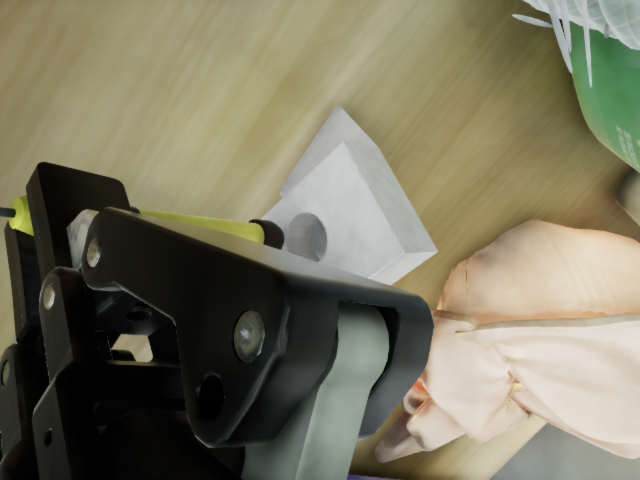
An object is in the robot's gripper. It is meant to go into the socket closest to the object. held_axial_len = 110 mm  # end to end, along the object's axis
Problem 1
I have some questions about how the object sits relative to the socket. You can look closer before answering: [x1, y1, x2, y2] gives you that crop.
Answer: [210, 160, 380, 330]
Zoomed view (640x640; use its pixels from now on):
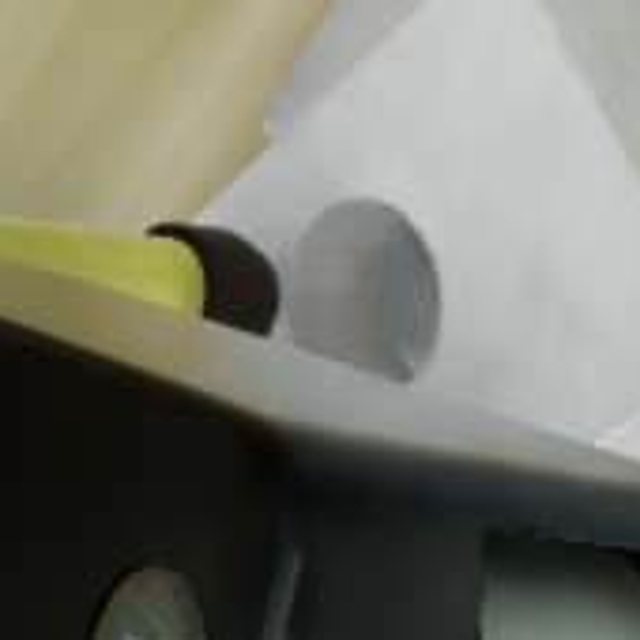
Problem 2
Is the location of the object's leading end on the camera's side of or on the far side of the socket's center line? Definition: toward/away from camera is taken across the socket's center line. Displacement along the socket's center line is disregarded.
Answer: Far side
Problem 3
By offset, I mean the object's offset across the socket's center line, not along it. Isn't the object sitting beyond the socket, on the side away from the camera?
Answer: Yes
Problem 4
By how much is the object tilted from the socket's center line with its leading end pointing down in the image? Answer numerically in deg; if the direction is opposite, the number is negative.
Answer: 6.5
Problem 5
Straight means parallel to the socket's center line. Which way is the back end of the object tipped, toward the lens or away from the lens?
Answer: Toward the lens
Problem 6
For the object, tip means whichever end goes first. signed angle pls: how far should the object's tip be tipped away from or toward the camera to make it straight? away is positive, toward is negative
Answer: -2.2°
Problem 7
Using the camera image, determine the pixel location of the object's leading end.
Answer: (237, 298)
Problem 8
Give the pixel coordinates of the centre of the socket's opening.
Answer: (362, 299)
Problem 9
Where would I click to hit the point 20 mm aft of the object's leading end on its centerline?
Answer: (76, 273)
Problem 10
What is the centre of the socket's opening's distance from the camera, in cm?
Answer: 21.0 cm
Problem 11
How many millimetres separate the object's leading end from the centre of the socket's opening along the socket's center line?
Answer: 5.8 mm
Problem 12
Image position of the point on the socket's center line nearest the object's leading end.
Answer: (318, 300)
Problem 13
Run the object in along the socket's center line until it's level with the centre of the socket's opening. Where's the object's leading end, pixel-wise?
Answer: (281, 298)
